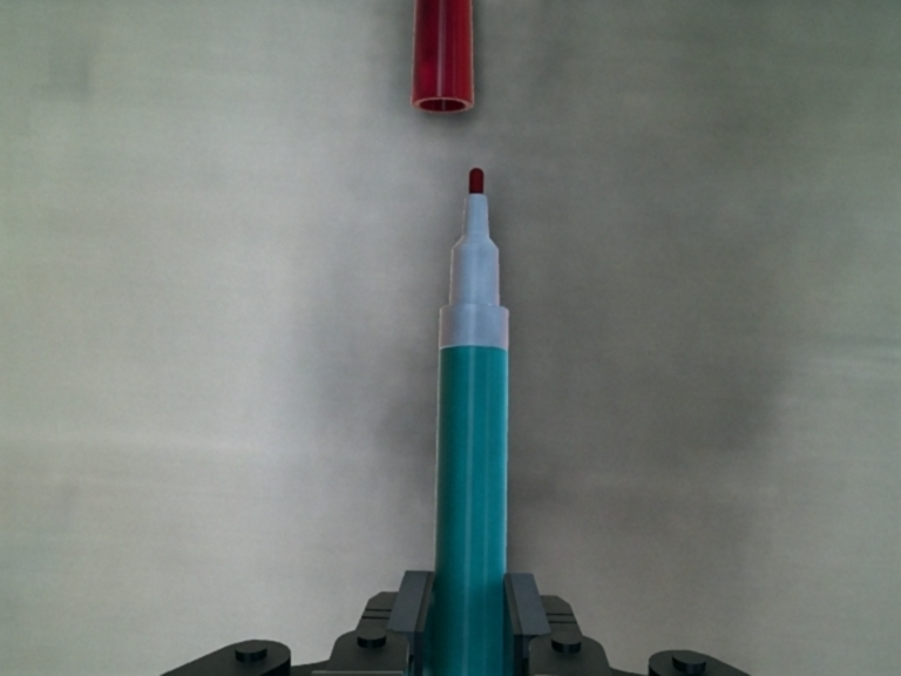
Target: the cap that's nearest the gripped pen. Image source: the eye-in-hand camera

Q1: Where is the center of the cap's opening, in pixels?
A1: (442, 105)
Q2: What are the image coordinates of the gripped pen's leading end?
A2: (476, 168)
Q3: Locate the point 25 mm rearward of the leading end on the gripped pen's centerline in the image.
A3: (474, 270)
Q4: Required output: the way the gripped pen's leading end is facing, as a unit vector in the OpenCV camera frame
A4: [0.02, -0.99, 0.14]
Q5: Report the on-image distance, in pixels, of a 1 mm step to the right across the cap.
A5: 3.7
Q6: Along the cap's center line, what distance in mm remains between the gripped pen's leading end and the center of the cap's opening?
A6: 20.3 mm
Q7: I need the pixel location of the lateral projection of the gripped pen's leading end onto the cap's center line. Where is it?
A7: (441, 182)
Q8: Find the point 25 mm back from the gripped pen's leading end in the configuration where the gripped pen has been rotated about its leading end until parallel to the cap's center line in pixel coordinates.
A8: (475, 273)
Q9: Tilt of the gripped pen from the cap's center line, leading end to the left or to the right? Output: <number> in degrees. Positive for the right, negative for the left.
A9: 0
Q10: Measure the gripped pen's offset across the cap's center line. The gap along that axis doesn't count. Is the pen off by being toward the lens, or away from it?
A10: Toward the lens, 22.1 mm.
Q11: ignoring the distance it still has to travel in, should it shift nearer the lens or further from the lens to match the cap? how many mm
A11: further from the lens, 22.1 mm
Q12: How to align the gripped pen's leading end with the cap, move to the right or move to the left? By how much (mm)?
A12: Left, 8.9 mm
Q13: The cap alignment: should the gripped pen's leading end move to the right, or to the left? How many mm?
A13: Left, 8.9 mm
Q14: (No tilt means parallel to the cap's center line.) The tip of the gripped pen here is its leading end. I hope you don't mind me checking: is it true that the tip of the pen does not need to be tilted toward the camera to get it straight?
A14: No
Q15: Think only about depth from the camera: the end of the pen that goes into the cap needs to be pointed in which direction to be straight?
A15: Toward the camera
